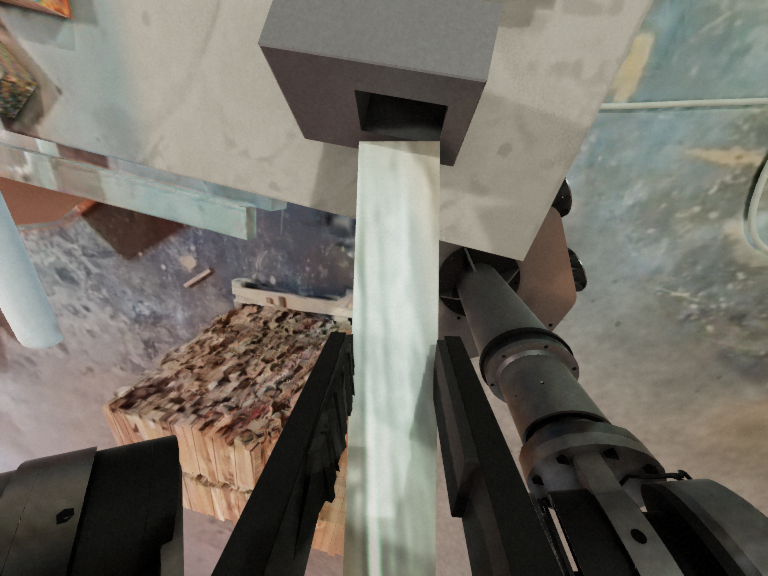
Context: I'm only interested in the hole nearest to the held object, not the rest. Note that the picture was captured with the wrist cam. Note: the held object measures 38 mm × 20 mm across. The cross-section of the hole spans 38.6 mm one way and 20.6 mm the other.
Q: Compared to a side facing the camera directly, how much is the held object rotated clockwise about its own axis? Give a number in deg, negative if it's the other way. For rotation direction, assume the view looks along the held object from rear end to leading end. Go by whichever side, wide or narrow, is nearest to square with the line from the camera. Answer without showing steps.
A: 0

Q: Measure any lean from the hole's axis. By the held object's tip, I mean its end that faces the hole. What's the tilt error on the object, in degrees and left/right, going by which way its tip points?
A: 12° left

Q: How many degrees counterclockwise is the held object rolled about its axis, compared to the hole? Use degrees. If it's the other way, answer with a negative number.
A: 0

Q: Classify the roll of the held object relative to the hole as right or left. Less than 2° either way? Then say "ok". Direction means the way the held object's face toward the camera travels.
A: ok

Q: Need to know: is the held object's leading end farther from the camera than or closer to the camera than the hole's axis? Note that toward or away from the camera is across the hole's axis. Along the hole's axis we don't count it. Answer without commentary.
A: farther

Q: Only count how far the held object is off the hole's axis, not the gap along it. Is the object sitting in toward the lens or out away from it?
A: out

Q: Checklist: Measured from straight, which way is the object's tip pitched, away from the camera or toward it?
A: The tip is pitched 2° toward the camera.

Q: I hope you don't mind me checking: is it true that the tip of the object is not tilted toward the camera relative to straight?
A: No
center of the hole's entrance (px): [400, 119]
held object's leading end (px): [398, 154]
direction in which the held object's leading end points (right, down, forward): [0.03, -1.00, 0.07]
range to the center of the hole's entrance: 12.8 cm
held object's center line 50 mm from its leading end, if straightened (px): [375, 247]
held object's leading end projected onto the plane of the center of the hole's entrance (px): [400, 146]
